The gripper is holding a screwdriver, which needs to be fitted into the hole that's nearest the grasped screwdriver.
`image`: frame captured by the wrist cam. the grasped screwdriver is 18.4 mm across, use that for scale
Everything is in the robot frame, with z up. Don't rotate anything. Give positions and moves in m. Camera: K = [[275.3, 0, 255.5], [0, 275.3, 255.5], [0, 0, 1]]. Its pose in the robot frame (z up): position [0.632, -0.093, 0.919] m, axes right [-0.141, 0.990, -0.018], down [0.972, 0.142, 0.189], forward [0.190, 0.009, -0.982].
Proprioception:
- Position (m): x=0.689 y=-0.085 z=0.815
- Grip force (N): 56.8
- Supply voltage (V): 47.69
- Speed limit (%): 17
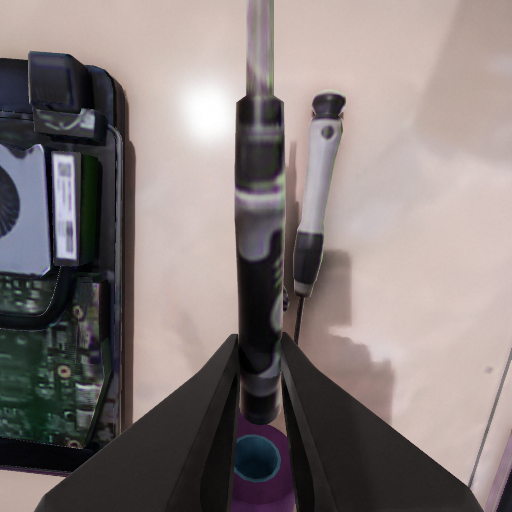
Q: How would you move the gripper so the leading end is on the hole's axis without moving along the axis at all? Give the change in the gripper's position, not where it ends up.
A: x=0.000 y=0.000 z=0.009
